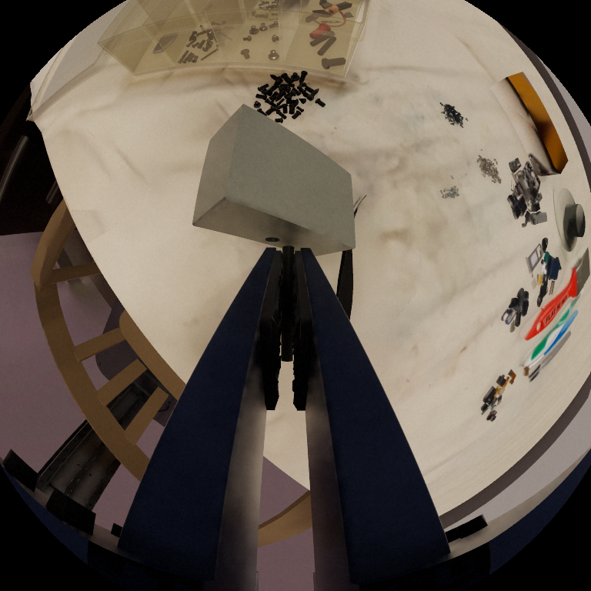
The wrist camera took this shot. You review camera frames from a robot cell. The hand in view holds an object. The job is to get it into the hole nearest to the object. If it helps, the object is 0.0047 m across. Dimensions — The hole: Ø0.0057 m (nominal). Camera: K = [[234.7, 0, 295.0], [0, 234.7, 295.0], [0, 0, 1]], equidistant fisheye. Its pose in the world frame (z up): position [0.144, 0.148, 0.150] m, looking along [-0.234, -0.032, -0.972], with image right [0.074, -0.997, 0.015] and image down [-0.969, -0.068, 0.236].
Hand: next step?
Shift the object 6.4 mm to the left and 4.1 mm nearer to the camera. Then guide it straight in.

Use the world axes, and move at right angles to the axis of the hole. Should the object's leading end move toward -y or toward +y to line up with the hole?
+y

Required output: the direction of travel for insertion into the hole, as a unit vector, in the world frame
[0.95, 0.04, -0.32]

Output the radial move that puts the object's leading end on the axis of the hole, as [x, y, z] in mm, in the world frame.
[1.1, 6.3, 4.2]
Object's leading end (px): (288, 247)
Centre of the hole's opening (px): (272, 239)
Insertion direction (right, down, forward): [0.02, -1.00, 0.09]
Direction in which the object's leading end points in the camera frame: [0.01, -1.00, 0.08]
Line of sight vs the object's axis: 74°
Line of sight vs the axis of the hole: 72°
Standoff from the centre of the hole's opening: 1.7 mm
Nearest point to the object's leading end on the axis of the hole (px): (272, 243)
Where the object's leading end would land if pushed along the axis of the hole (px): (288, 243)
